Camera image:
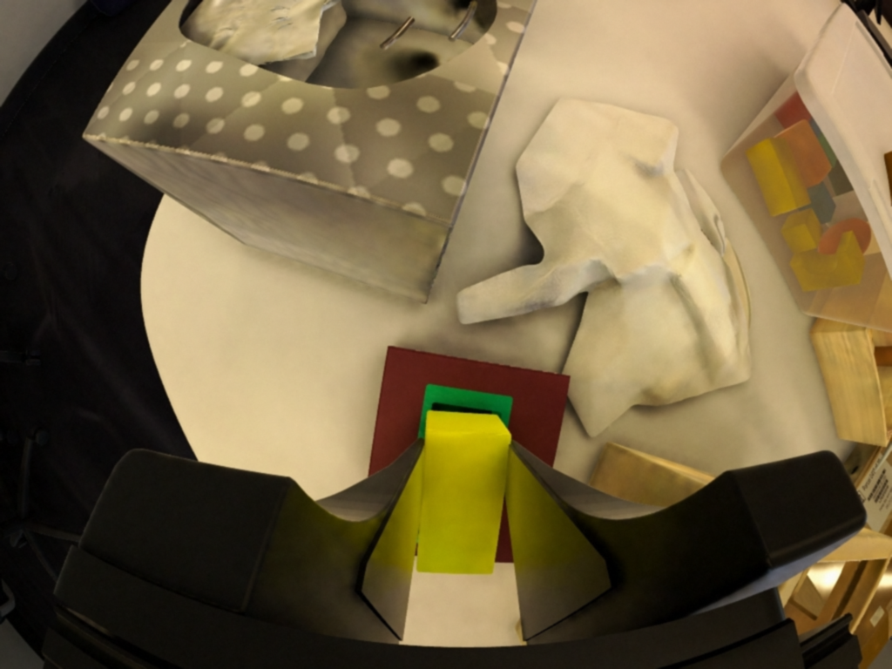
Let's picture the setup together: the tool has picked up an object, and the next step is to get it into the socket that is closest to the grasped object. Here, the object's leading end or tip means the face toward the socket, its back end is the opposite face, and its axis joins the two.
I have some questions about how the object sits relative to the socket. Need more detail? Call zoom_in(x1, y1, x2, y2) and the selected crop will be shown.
zoom_in(340, 370, 600, 630)
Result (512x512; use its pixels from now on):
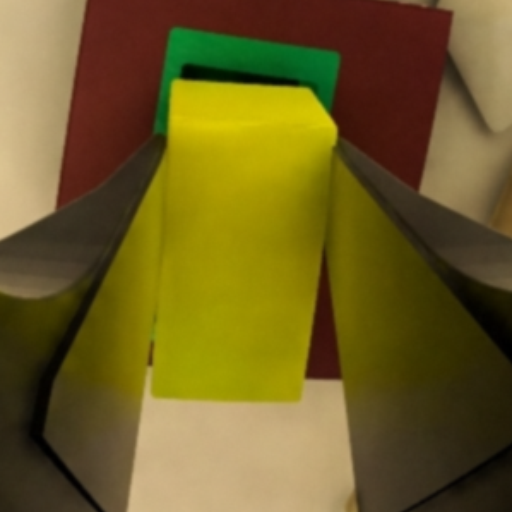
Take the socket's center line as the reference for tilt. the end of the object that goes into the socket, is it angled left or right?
right
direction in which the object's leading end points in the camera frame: [-0.03, -0.02, 1.00]
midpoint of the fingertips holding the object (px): (240, 150)
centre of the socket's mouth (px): (228, 202)
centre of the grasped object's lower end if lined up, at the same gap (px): (231, 210)
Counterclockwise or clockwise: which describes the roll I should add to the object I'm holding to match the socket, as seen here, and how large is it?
Clockwise, 5°.
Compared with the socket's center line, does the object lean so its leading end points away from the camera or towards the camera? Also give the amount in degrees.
2° towards
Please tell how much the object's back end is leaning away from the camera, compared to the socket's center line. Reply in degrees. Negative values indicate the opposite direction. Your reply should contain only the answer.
2
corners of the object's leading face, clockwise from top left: (171, 77), (310, 86), (282, 328), (155, 323)
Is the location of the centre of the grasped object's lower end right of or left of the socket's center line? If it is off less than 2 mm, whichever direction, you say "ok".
ok
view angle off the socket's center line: 20°
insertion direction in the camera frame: [-0.09, 0.03, 1.00]
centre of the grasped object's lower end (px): (230, 212)
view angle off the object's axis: 23°
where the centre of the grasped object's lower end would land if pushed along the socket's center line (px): (227, 204)
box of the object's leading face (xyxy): [155, 77, 310, 328]
